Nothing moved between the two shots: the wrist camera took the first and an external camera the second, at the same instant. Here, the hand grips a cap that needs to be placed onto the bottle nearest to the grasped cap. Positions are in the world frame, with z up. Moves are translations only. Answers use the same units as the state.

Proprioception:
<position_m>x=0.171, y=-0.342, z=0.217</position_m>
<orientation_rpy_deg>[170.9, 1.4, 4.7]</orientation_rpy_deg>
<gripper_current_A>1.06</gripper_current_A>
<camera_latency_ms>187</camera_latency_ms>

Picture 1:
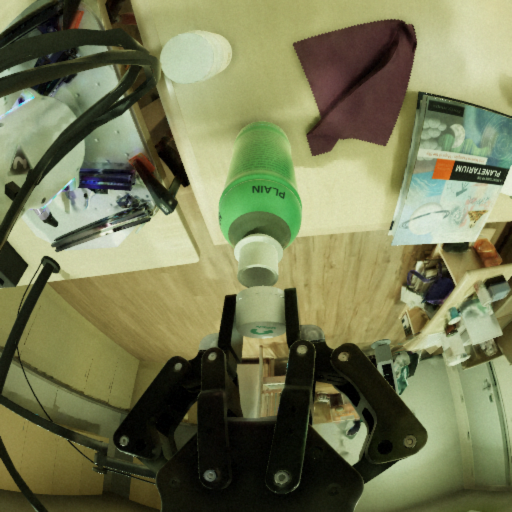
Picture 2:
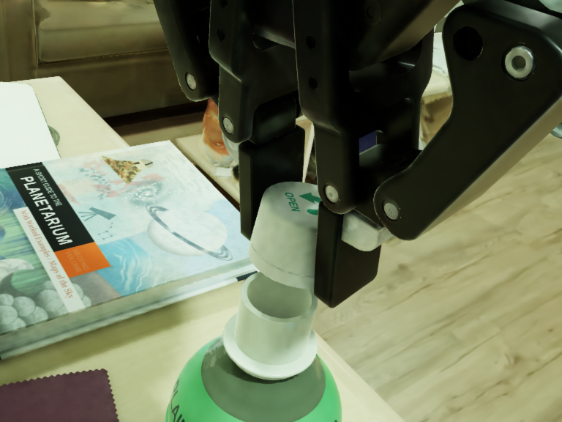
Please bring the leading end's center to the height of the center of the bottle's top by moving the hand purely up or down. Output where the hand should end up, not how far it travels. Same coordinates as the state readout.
x=0.171, y=-0.342, z=0.206
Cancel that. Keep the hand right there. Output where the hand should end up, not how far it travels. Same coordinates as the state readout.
x=0.171, y=-0.342, z=0.217
